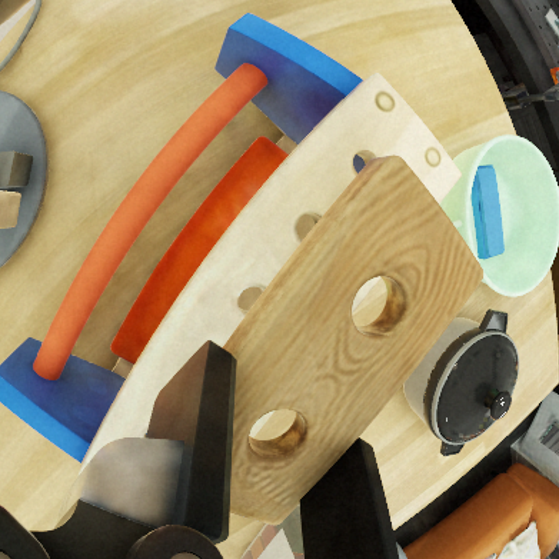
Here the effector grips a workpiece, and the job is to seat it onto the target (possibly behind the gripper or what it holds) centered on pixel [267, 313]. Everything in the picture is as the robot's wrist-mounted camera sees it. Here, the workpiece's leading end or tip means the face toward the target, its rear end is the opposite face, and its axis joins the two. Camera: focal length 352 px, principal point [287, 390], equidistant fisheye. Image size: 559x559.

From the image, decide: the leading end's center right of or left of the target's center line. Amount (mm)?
Left, 7 mm

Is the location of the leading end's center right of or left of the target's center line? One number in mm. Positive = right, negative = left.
-7

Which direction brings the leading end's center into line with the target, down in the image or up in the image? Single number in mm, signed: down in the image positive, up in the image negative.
10

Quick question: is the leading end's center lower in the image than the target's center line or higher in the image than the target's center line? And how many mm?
Higher, 10 mm

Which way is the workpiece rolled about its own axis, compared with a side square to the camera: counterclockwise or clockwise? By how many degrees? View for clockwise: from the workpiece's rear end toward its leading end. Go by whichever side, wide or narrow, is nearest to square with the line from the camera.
Counterclockwise, 8°
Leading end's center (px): [315, 355]
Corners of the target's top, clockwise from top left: [377, 70], [463, 175], [187, 523], [75, 479]
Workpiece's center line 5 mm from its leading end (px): [323, 364]
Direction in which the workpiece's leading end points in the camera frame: [-0.31, -0.46, 0.83]
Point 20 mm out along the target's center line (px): [279, 326]
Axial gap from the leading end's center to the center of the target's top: 74 mm
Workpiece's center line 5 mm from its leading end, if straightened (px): [323, 363]
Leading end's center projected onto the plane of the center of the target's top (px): [250, 293]
